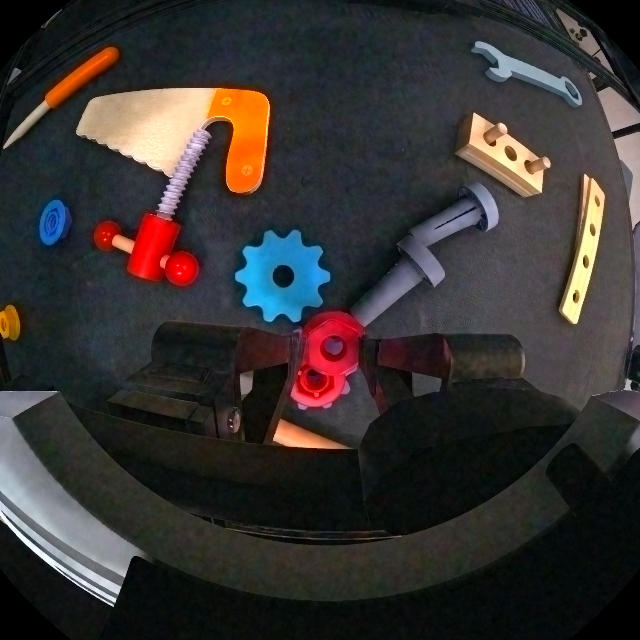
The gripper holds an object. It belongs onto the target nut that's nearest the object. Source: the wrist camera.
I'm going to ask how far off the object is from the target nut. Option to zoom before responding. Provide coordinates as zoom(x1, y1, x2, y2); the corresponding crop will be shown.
zoom(190, 220, 460, 490)
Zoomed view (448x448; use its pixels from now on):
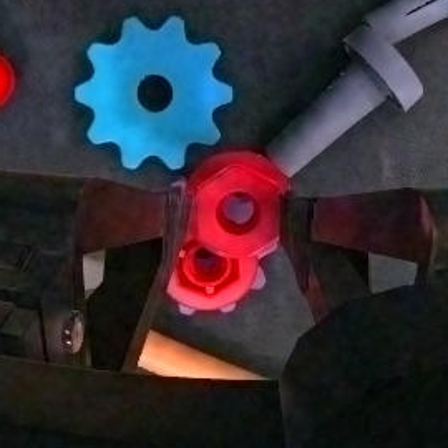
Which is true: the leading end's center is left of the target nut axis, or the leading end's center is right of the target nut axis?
Right
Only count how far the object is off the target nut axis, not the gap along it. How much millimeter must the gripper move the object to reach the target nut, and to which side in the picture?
14.5 mm to the left
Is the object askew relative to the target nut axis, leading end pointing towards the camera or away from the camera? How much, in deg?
4.9° away
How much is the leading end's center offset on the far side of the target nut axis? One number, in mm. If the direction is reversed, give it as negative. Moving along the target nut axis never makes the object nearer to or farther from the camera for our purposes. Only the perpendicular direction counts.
-18.7
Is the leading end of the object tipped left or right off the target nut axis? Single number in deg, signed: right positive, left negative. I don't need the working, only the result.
5.0
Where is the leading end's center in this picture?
[237, 205]
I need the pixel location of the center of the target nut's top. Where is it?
[207, 265]
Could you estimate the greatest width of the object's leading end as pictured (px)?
110
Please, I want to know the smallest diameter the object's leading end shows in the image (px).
107
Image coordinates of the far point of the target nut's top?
[220, 309]
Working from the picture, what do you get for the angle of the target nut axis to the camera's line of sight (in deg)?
21.8
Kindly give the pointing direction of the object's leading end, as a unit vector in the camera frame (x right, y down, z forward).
[0.04, -0.10, 0.99]
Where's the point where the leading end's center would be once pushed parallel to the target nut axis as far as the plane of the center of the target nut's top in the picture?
[235, 201]
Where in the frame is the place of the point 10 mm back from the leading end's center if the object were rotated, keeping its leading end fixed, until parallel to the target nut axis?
[241, 213]
